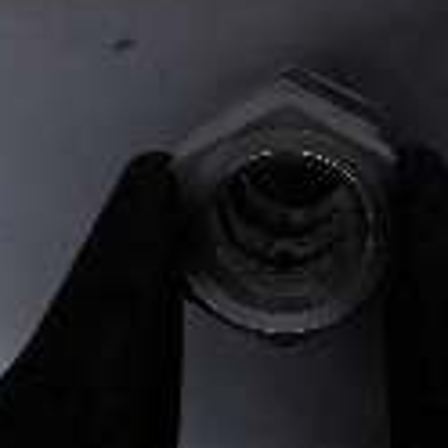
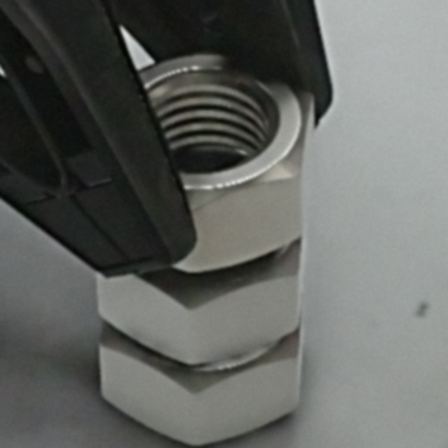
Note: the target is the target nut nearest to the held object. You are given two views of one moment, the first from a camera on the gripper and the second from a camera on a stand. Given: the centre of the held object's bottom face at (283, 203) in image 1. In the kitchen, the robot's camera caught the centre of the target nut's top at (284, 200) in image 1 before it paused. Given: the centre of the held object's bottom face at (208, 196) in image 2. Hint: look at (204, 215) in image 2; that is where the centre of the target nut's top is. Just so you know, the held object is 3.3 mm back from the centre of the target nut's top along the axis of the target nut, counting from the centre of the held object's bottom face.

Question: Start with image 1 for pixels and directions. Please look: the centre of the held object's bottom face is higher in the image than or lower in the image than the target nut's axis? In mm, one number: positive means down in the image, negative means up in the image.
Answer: -0.4
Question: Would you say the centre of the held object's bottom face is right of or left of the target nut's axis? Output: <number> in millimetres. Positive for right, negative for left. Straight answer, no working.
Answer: -0.2
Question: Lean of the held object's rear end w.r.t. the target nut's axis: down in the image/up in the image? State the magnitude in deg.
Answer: Down, 3°
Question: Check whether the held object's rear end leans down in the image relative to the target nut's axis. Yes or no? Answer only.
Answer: Yes
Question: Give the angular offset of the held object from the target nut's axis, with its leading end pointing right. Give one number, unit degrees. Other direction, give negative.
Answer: -1
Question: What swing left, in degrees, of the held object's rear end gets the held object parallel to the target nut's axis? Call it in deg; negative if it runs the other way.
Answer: +1
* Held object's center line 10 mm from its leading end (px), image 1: (285, 228)
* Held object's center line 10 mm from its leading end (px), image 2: (203, 133)
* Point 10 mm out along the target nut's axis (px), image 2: (204, 154)
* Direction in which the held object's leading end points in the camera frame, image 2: [0.06, 0.70, 0.71]
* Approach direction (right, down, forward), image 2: [0.02, 0.69, 0.72]
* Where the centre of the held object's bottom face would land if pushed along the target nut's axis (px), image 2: (208, 216)
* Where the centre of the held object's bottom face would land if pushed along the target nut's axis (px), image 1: (283, 197)
